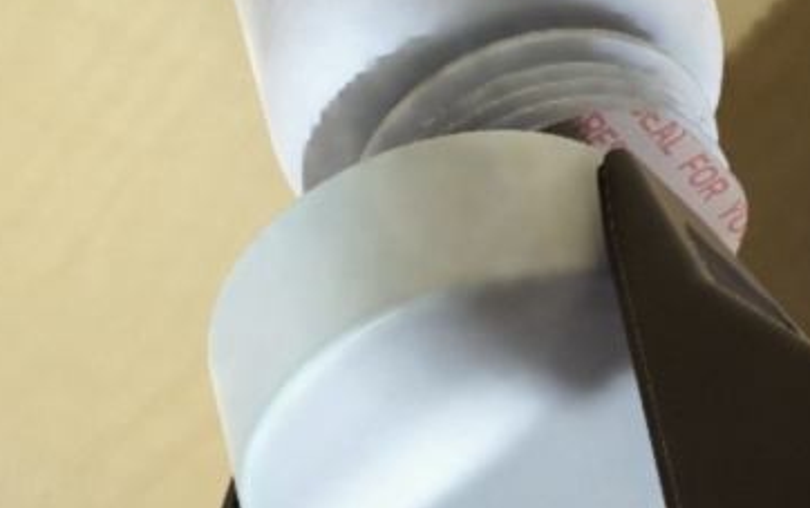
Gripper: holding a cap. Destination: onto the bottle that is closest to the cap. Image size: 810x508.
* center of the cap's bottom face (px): (447, 310)
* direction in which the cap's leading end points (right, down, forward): [-0.25, -0.61, 0.76]
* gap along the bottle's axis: 8.1 mm
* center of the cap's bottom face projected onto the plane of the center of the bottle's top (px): (426, 249)
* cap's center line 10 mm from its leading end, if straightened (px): (474, 393)
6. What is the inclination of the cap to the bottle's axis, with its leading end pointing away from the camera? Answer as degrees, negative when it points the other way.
0
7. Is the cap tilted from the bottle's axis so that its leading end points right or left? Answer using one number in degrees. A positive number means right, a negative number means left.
0
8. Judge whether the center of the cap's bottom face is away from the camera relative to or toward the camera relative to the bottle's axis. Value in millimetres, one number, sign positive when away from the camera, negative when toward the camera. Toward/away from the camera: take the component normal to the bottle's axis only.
-9.2
